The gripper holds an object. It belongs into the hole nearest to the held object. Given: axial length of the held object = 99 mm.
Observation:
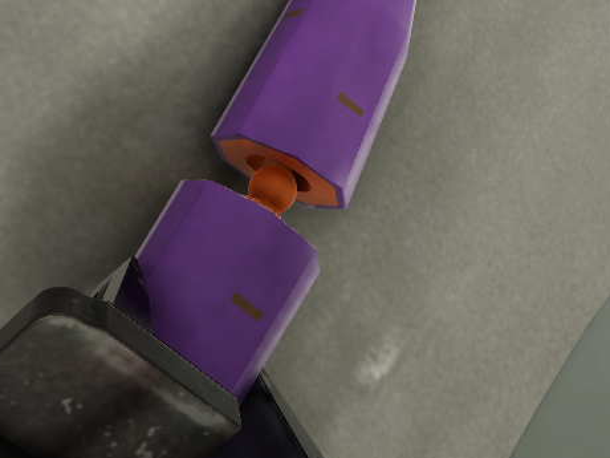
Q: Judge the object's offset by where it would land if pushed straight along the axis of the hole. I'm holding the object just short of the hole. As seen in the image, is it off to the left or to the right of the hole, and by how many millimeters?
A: To the right, 0.9 mm
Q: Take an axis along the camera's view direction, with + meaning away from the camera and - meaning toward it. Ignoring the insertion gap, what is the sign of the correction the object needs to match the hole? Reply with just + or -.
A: +
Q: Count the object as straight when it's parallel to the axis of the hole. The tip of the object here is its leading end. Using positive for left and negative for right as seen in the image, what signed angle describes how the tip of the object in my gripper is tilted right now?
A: -5°
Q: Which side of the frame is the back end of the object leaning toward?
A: Left
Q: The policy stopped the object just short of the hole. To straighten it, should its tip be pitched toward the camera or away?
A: Its tip should be pitched toward the camera.
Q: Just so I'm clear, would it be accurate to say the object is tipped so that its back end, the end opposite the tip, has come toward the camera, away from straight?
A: Yes
